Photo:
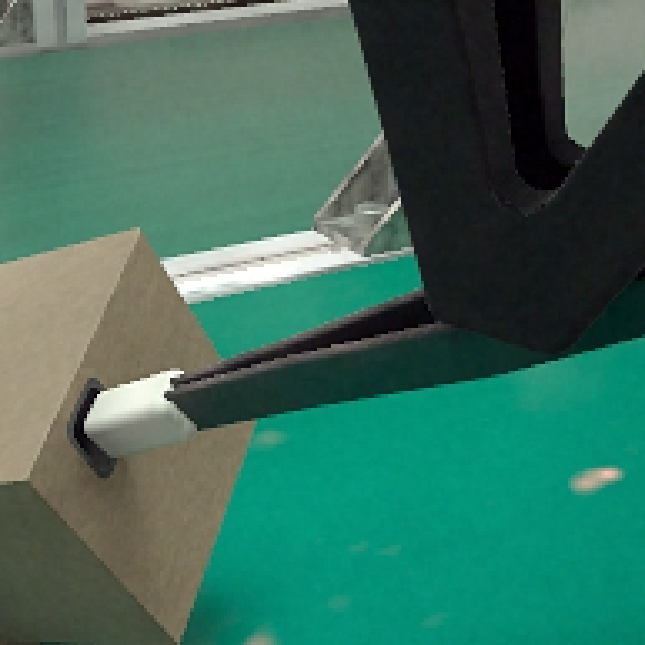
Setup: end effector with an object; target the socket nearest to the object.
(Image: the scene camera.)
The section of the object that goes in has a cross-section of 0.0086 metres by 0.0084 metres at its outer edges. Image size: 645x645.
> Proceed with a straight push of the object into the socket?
No. Tilt the object's rear end 6° toward the bottom of the picture and 11° to the far side, pivoting on its leading end. Then push it straight in.
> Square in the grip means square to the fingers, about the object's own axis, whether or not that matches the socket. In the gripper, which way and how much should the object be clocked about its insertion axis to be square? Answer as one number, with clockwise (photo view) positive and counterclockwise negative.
25°
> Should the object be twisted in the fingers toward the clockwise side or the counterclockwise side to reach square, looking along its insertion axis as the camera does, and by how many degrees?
the clockwise side, 25 degrees
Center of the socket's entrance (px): (98, 428)
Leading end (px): (104, 426)
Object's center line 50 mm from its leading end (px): (372, 353)
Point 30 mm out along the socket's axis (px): (267, 408)
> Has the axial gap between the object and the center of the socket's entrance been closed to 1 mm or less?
Yes
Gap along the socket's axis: 0.9 mm
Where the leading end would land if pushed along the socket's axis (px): (99, 427)
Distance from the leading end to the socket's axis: 0.3 mm
